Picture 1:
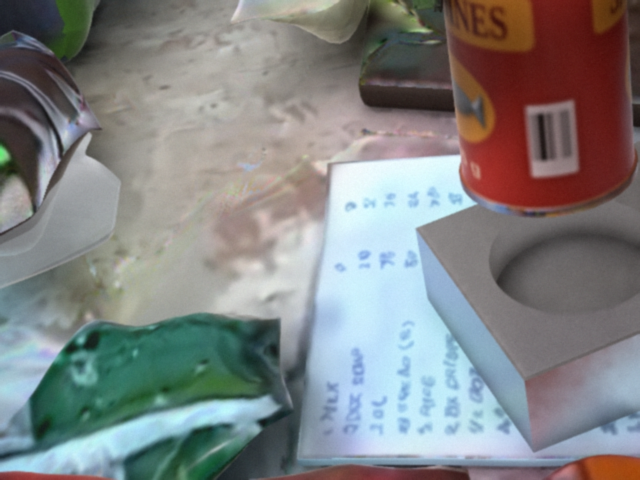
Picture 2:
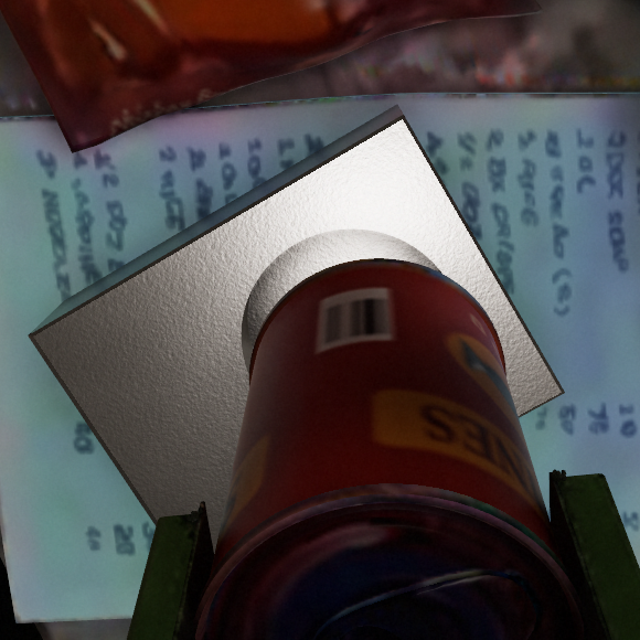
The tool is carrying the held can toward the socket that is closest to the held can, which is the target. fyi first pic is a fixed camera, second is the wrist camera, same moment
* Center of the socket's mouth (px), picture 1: [575, 253]
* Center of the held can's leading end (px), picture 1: [548, 170]
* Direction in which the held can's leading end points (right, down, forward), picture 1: [0.14, 0.83, 0.54]
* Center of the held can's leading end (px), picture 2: [376, 375]
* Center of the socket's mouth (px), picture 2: [351, 337]
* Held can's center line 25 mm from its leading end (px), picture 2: [379, 436]
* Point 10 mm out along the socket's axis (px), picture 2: [351, 349]
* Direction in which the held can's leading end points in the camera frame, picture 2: [0.02, -0.32, 0.95]
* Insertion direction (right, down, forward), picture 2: [0.02, -0.19, 0.98]
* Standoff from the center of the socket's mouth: 38 mm
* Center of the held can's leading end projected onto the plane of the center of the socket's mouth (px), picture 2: [373, 324]
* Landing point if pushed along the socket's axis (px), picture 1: [557, 261]

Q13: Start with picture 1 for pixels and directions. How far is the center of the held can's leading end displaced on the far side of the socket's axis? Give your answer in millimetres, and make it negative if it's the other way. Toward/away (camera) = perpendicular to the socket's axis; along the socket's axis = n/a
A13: -3

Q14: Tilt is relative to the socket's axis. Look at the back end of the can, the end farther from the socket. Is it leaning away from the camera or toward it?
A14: Away

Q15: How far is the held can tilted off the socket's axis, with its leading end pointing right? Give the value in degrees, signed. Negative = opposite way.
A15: -1

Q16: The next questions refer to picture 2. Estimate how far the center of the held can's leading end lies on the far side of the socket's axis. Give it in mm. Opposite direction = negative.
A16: -3
